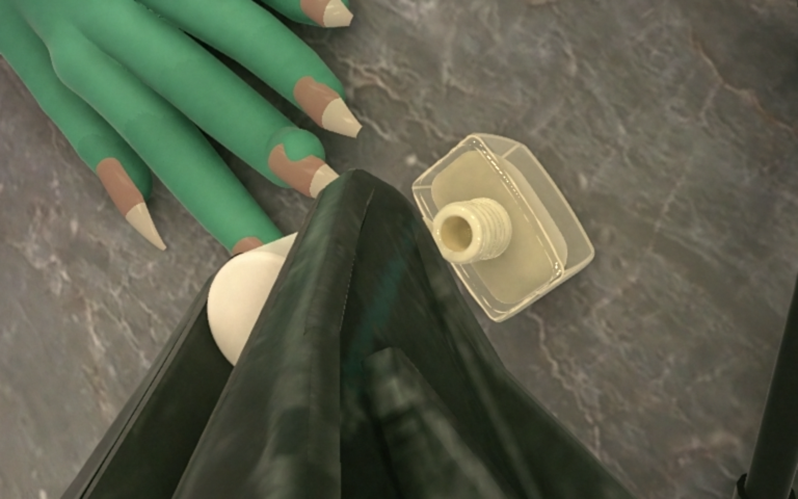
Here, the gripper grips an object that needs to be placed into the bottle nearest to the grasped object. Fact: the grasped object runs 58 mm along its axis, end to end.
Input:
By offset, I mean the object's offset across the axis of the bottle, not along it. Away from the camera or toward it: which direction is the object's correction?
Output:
Toward the camera.
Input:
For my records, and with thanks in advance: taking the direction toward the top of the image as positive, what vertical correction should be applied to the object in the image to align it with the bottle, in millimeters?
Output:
-2 mm
